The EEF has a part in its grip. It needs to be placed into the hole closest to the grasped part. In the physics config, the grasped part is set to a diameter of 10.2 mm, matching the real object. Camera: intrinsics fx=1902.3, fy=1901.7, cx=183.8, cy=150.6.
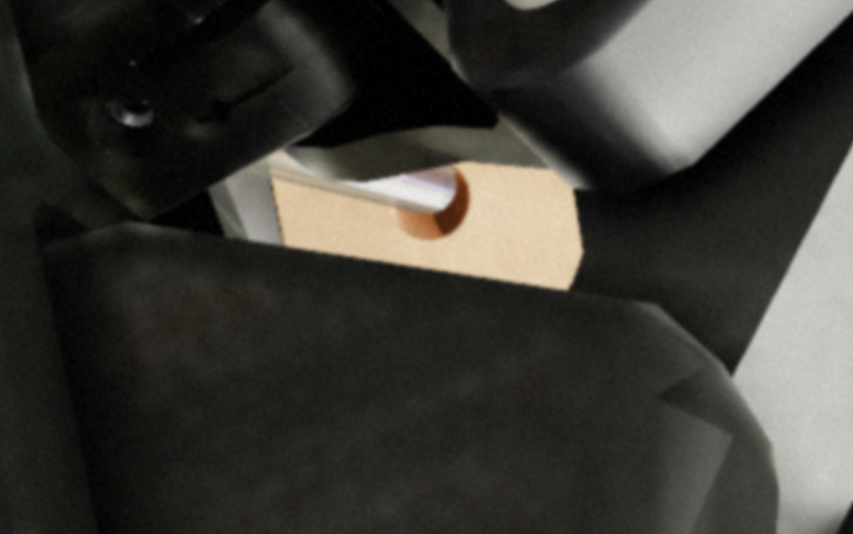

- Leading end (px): (426, 183)
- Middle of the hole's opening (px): (428, 198)
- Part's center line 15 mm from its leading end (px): (403, 176)
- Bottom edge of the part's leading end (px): (427, 214)
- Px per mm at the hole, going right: 5.8
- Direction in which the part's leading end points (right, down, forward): [0.37, 0.09, 0.93]

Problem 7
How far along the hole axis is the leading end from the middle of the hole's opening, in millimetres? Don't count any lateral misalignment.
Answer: Hard to tell from nearly end-on: roughly 0 to 28 mm. A side view would settle it.
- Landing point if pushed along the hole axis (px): (429, 184)
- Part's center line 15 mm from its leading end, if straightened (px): (403, 177)
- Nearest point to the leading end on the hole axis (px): (426, 197)

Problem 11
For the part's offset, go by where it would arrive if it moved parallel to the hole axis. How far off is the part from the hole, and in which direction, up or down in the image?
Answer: 2.3 mm up

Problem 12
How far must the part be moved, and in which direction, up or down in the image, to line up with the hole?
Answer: 2.3 mm down

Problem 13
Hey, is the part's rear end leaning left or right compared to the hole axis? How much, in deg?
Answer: 0°
